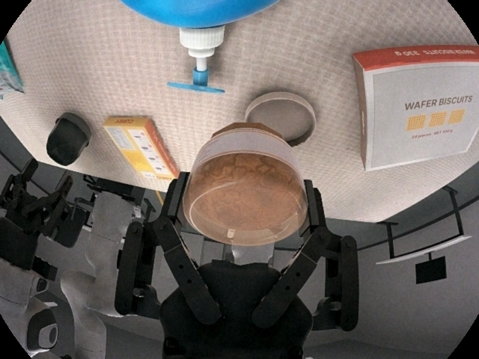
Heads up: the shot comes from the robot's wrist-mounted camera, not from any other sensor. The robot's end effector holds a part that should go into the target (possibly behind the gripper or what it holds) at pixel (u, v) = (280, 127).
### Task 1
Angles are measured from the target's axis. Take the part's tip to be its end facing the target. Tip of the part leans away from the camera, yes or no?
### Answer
Yes
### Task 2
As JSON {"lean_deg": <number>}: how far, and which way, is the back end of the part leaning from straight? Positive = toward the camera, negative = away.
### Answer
{"lean_deg": 15}
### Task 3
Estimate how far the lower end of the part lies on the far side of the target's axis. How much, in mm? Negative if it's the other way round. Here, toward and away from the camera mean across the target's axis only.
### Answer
-19.1
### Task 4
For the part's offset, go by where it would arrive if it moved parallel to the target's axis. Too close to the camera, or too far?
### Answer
Too close.
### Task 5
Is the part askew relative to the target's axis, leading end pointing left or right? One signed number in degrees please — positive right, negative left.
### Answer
-4
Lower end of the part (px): [247, 160]
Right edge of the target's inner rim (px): [313, 129]
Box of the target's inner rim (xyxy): [246, 99, 313, 148]
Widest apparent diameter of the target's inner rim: 67 px
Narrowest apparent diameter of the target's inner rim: 48 px
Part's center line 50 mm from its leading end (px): [244, 206]
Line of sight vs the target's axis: 44 degrees
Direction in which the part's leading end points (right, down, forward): [0.06, -0.70, 0.71]
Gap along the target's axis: 62.6 mm
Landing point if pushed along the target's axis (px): [251, 113]
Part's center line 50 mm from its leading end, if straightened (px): [241, 215]
